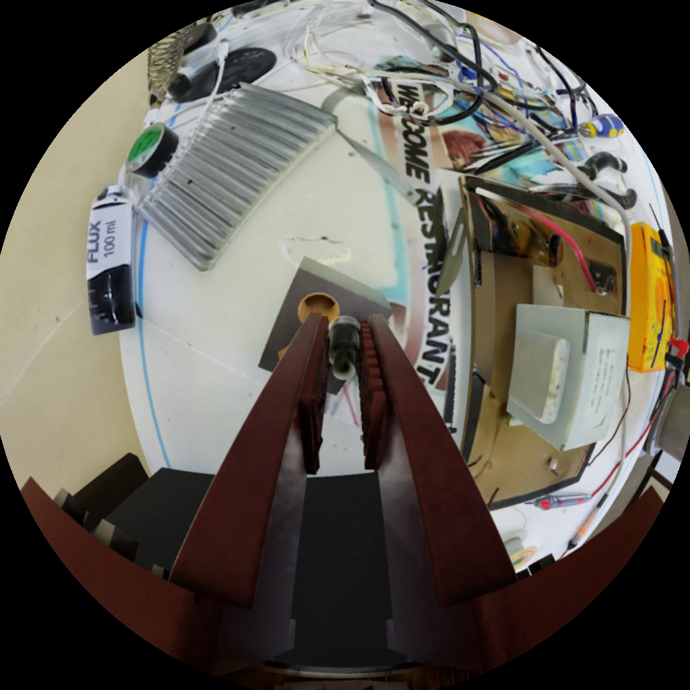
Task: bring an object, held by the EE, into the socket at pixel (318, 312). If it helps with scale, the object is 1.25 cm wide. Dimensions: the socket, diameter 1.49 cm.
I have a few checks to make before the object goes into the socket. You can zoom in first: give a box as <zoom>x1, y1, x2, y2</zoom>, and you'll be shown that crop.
<zoom>280, 270, 430, 420</zoom>
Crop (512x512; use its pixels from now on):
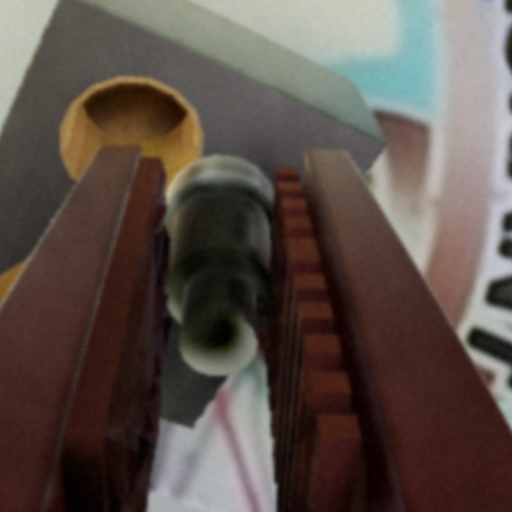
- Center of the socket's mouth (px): (131, 144)
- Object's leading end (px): (221, 202)
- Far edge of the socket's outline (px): (133, 202)
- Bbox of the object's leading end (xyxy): [166, 152, 275, 250]
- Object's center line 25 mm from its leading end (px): (218, 326)
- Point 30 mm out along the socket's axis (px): (116, 298)
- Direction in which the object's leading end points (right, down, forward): [0.01, -0.49, 0.87]
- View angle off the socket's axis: 25.2°
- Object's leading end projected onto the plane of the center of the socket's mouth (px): (220, 191)
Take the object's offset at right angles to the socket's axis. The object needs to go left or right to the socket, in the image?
Left
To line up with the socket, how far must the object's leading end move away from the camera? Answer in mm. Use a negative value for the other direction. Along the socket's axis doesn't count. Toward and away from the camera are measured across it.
-6.3
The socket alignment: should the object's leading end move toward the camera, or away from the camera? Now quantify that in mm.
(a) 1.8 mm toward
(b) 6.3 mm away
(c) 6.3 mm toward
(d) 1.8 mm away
c
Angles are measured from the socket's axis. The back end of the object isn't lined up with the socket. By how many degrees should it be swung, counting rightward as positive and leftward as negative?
+3.6°
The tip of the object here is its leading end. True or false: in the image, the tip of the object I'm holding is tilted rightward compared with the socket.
True
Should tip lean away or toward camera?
toward
